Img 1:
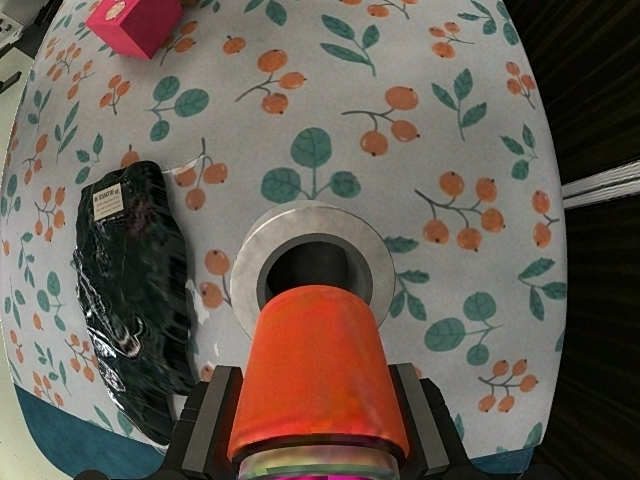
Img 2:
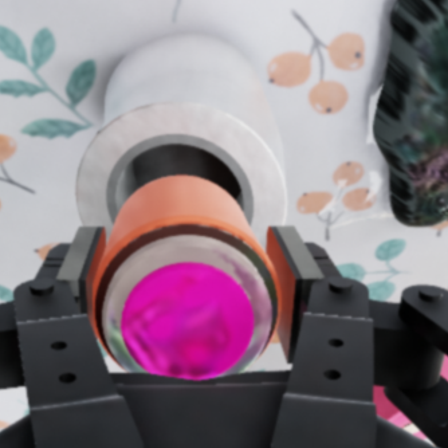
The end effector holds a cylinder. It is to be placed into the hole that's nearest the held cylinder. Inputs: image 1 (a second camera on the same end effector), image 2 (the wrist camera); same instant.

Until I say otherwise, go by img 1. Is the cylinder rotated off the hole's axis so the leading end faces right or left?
right

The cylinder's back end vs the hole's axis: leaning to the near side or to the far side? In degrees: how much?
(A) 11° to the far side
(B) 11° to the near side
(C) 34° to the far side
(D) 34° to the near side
A

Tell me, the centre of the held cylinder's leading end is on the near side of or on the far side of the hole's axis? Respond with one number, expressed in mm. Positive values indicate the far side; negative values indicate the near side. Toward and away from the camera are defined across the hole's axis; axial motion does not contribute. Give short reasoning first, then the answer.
Img 1: leading end at (316, 333), hole at (316, 292)
Img 2: leading end at (181, 244), hole at (179, 204)
Let g be the gap along the axis, d the offset away from img 1's camera, and s the offset to the right in img 1
s ≈ -5.6 mm
In img 1 it looks 13.9 mm out along the axis: 0.4 g + 0.92 d + 0.05 s = 13.9
In img 2 it looks 11.8 mm out along the axis: 0.48 g - 0.75 d + 0.45 s = 11.8
Solving: g = 32.1 mm, d = 1.5 mm
So: 1.5

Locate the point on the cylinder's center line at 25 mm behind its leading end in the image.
(318, 389)

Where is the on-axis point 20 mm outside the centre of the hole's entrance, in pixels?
(324, 310)

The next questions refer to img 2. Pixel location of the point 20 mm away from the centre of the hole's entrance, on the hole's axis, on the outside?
(171, 232)

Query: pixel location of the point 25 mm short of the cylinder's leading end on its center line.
(182, 272)

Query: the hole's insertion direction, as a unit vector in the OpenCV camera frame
[0.15, -0.41, 0.90]

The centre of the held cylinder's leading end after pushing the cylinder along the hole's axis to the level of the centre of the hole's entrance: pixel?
(192, 198)

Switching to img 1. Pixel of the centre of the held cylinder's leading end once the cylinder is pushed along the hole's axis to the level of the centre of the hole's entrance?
(305, 299)

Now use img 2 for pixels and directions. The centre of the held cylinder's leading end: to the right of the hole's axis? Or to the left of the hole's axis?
right

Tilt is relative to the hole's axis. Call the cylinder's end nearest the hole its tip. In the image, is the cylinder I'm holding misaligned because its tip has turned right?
No

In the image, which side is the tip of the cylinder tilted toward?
Left

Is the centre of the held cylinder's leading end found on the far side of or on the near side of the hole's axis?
near side

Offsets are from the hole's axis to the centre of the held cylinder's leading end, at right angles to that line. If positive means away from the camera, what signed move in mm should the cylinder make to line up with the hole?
+4.2 mm
